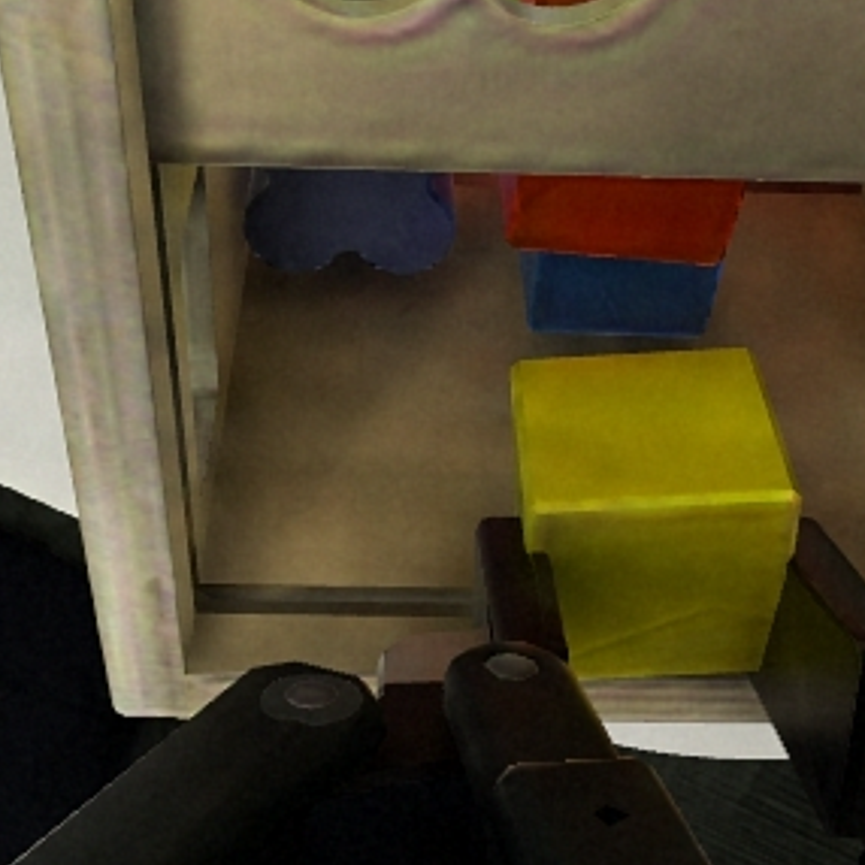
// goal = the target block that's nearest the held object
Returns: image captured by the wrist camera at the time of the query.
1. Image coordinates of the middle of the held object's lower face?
(627, 442)
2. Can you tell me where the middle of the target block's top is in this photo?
(631, 261)
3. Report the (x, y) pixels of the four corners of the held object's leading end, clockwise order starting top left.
(509, 357), (755, 342), (733, 519), (514, 530)
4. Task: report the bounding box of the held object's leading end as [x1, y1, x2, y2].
[509, 342, 755, 530]
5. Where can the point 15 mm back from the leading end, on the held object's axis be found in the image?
(642, 520)
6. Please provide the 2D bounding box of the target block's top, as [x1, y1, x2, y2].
[527, 173, 745, 342]
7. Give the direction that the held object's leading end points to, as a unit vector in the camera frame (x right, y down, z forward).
[0.00, -0.66, 0.75]
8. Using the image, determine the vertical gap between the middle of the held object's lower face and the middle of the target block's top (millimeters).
45
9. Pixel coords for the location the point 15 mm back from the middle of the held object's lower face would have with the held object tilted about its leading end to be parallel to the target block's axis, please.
(643, 521)
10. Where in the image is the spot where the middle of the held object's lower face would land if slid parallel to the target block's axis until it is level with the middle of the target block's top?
(591, 256)
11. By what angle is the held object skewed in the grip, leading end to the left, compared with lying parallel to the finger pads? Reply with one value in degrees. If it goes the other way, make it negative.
0
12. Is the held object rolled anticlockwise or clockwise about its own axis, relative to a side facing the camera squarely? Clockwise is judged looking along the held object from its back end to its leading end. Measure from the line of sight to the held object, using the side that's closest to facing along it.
Clockwise
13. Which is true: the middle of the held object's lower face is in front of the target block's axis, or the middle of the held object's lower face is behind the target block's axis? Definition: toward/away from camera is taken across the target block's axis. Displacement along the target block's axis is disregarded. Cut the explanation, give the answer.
In front
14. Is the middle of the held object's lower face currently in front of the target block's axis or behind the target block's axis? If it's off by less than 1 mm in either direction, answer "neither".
In front
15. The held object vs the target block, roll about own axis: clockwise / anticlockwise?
Anticlockwise
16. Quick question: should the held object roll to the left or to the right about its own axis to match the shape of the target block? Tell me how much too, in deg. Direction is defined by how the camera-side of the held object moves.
7 degrees right
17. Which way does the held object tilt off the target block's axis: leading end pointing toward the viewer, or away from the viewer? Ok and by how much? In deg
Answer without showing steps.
0 degrees
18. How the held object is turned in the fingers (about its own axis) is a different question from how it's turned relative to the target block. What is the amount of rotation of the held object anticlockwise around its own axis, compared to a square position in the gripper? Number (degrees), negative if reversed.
6
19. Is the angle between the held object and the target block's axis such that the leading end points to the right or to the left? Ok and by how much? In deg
0 degrees
